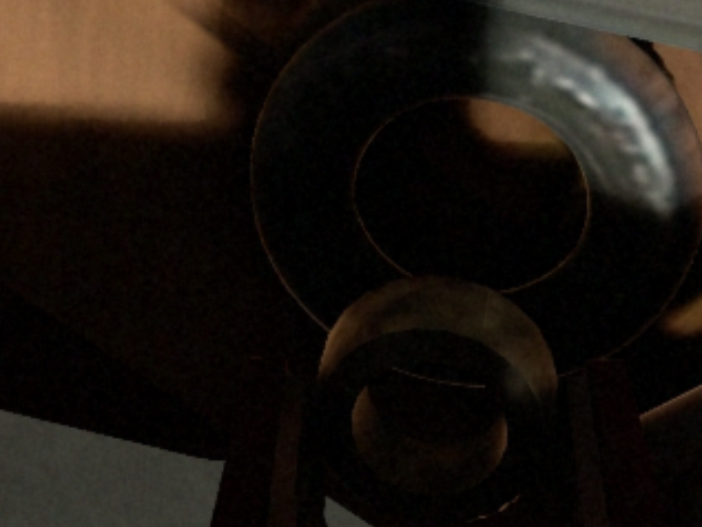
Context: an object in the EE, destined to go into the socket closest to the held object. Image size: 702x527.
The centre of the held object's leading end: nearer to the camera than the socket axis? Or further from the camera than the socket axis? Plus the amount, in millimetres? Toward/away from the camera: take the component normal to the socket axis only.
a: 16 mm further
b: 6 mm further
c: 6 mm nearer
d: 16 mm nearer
b
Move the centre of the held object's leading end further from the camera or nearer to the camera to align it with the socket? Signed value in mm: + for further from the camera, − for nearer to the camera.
-6
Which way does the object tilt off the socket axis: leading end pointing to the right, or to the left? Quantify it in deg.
Left, 0.7°
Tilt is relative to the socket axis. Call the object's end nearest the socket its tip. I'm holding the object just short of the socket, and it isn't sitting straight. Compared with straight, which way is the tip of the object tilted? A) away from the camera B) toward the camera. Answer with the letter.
A
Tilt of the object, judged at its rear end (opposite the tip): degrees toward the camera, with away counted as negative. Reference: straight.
9.7°
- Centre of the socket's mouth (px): (464, 223)
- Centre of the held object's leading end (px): (436, 382)
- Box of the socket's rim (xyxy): [318, 86, 617, 342]
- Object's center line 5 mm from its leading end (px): (431, 410)
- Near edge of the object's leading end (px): (458, 277)
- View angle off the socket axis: 31.6°
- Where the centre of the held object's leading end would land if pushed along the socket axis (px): (460, 267)
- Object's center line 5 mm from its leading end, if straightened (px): (429, 417)
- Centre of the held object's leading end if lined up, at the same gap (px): (440, 335)
